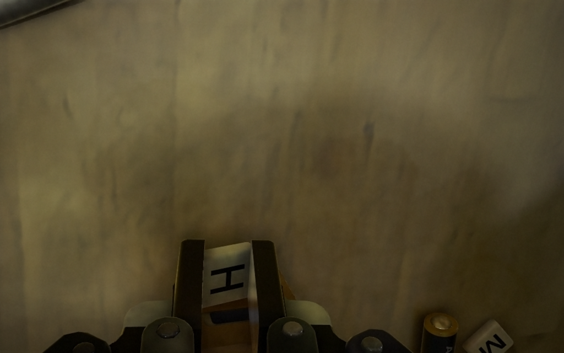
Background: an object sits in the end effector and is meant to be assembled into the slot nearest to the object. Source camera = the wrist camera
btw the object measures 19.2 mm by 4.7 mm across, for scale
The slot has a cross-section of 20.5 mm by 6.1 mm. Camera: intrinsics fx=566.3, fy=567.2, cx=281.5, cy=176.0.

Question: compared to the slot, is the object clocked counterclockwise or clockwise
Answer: counterclockwise

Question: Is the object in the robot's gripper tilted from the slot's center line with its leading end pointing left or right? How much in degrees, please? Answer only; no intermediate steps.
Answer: 0.4° left

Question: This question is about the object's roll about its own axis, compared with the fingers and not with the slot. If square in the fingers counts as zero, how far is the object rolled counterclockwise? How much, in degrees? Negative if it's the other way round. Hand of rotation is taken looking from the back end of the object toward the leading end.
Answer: 20.7

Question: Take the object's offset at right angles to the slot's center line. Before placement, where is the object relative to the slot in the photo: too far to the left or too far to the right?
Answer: It's too far to the left.

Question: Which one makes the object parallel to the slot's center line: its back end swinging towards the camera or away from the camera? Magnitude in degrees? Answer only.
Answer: 3.6° away
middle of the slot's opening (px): [241, 315]
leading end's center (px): [223, 299]
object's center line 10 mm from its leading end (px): [224, 274]
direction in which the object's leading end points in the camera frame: [-0.09, 0.90, 0.43]
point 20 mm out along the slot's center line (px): [245, 261]
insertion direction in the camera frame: [-0.08, 0.93, 0.37]
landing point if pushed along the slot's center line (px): [222, 314]
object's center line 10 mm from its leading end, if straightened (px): [224, 273]
